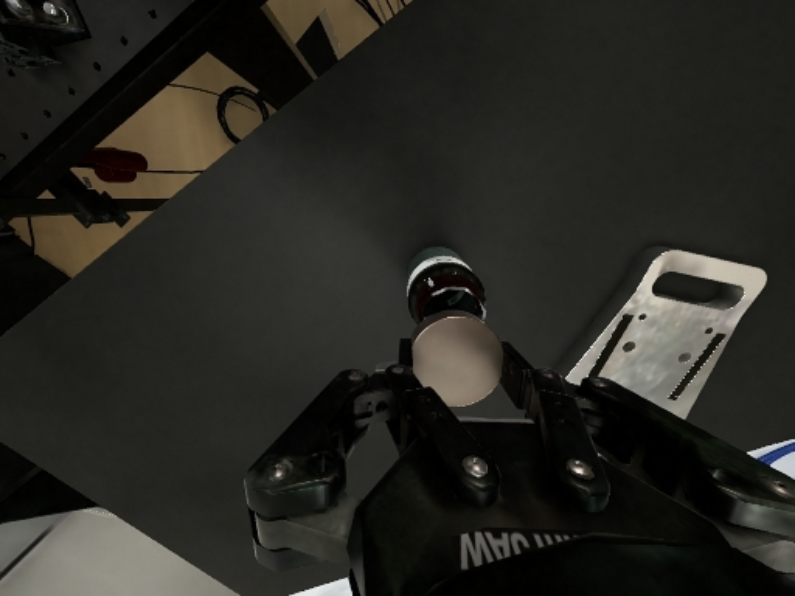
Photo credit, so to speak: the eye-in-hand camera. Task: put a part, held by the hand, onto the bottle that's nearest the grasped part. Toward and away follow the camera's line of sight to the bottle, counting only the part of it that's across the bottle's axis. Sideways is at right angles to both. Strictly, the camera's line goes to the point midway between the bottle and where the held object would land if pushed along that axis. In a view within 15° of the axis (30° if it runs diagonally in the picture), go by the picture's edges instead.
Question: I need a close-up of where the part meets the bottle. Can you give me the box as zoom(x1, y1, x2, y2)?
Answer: zoom(340, 260, 500, 420)
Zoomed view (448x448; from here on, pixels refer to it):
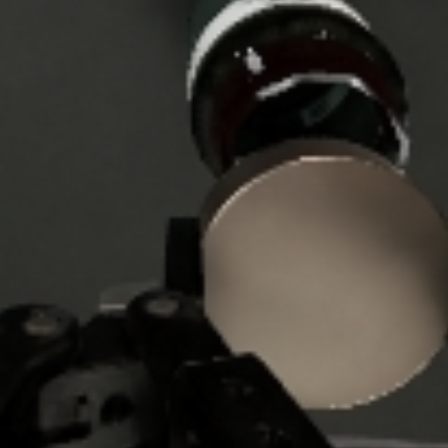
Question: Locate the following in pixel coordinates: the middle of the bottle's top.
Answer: (315, 159)
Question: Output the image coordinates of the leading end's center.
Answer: (310, 254)
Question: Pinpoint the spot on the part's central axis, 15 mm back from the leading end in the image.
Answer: (323, 281)
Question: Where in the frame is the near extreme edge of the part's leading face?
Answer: (269, 144)
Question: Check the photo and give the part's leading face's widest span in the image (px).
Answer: 243 px
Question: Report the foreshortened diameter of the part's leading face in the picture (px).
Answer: 227 px
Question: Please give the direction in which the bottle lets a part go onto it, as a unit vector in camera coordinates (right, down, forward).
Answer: [0.02, -0.37, 0.93]
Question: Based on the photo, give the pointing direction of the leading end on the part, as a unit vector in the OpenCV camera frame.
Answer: [0.02, -0.18, 0.98]
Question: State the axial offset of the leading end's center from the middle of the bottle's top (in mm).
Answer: 30.1 mm
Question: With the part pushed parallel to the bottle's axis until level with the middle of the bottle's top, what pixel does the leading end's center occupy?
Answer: (290, 190)
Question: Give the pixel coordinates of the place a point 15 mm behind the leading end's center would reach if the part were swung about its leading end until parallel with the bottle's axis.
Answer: (322, 294)
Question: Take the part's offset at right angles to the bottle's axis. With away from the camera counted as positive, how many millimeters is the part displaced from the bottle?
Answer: 6.5 mm
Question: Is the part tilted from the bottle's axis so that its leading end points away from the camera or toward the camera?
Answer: away
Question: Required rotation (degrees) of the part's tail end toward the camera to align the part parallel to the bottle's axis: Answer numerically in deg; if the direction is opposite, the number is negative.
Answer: -10.7
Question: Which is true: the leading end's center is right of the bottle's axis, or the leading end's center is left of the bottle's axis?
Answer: left
